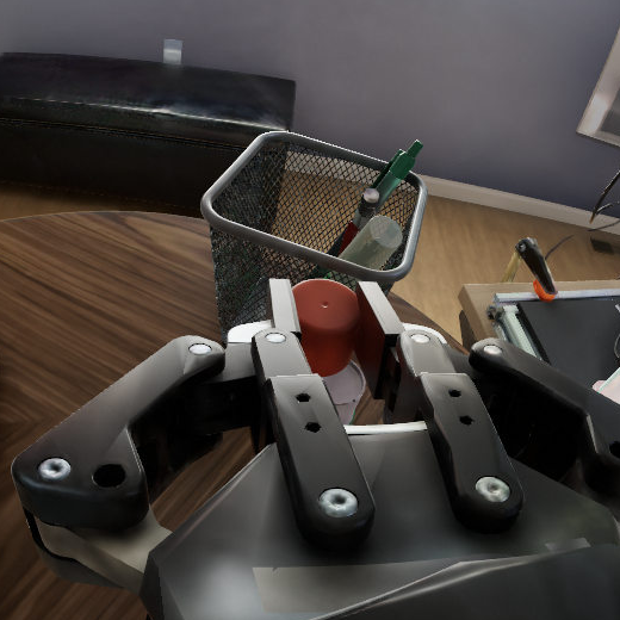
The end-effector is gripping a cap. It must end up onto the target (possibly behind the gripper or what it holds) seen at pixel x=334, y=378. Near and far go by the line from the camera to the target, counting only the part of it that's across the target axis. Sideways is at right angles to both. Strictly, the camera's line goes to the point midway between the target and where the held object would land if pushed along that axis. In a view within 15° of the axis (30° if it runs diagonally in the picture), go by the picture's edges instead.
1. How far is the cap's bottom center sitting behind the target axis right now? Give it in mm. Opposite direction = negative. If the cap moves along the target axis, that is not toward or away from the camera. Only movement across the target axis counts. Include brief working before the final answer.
Bottom at (314, 347), target at (334, 378)
Gap along the axis ≈ 12.2 mm
Pushed straight on, it lands at (307, 367)
Its miss has a component of 0.5 px away from the viewer
Scale that way ≈ 2.17 px/mm
Offset = 0.5 / 2.17 = 0.2 mm
Answer: 0.2
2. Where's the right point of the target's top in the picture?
(364, 389)
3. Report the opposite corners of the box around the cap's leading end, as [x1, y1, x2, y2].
[277, 319, 351, 377]
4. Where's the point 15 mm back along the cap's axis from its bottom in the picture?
(321, 318)
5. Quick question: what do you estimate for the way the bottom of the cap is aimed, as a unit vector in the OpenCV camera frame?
[-0.07, 0.77, 0.64]
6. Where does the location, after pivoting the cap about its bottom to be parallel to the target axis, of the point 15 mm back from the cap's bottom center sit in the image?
(324, 319)
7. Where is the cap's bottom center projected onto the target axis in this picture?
(343, 358)
